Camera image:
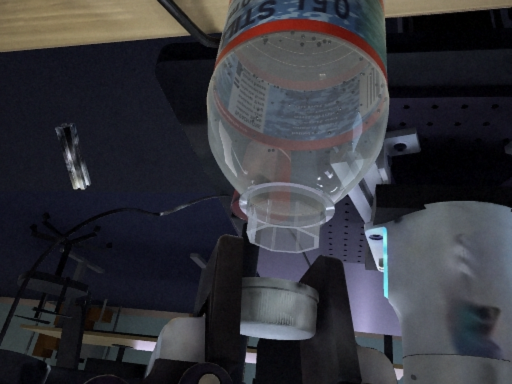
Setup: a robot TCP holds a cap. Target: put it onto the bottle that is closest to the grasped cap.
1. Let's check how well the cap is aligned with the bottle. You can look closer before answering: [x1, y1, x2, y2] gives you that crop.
[160, 150, 360, 350]
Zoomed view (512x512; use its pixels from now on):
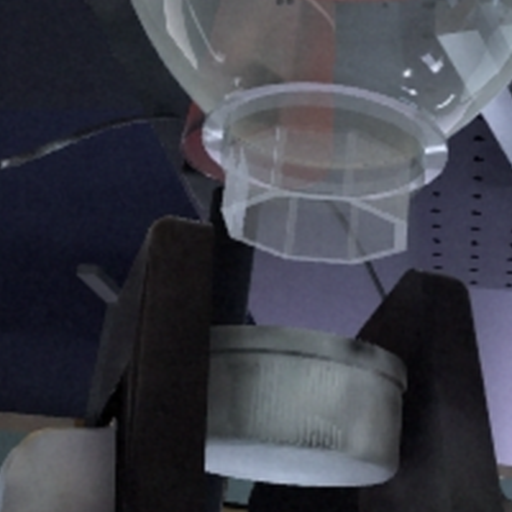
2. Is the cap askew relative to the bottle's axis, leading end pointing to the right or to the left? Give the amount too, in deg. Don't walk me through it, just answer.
1 degree left
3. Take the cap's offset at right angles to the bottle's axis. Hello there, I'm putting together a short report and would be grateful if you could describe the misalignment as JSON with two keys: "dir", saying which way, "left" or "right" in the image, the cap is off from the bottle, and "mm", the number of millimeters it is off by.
{"dir": "left", "mm": 1.9}
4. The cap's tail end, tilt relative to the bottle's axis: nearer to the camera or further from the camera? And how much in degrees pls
0 degrees
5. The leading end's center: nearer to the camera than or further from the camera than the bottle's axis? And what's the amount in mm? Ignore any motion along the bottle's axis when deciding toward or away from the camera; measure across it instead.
6.2 mm further
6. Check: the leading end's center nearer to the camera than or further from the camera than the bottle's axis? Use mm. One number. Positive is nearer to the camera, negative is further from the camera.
-6.2
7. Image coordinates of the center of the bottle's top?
x=314, y=230
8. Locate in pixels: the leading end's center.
x=285, y=359
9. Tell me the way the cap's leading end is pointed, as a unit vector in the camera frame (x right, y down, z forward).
[0.10, -0.88, 0.47]
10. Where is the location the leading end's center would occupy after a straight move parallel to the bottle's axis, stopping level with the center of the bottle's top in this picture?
x=297, y=246
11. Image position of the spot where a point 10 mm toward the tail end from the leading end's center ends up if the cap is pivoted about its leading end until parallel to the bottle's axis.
x=276, y=446
